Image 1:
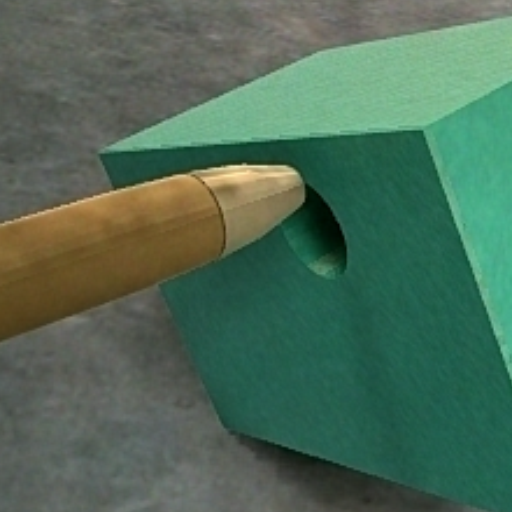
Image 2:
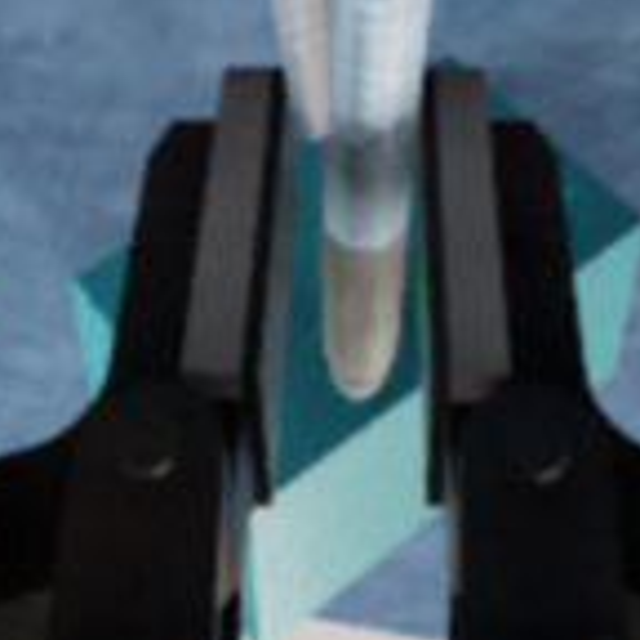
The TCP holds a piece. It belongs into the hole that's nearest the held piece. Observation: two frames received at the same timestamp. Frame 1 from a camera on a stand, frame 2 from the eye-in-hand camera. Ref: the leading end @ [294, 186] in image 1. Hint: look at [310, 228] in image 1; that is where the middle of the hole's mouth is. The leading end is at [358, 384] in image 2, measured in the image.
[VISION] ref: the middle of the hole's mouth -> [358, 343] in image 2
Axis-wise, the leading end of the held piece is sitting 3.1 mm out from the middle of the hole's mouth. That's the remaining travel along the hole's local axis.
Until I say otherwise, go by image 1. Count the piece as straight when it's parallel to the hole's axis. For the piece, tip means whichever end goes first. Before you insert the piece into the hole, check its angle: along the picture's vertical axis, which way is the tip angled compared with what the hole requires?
Down

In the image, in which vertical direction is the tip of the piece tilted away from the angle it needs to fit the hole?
Down

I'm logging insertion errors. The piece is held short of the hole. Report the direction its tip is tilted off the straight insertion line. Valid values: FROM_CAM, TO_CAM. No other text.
FROM_CAM

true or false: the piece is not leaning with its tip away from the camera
false

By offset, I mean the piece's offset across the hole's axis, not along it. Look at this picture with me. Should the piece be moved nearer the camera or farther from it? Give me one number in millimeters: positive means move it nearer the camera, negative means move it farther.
-7 mm

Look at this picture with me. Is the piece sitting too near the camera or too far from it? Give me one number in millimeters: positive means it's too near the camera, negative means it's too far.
+7 mm

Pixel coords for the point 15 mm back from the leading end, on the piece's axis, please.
[184, 222]

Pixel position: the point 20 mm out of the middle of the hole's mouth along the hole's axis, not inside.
[170, 307]

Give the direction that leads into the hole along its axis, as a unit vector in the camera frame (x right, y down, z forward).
[0.70, -0.46, 0.55]

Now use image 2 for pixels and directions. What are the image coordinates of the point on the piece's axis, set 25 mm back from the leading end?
[361, 316]

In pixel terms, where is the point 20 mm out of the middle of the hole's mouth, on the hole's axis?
[360, 262]

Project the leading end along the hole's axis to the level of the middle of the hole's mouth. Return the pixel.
[357, 396]

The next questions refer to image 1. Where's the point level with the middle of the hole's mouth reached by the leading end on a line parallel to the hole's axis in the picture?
[315, 174]
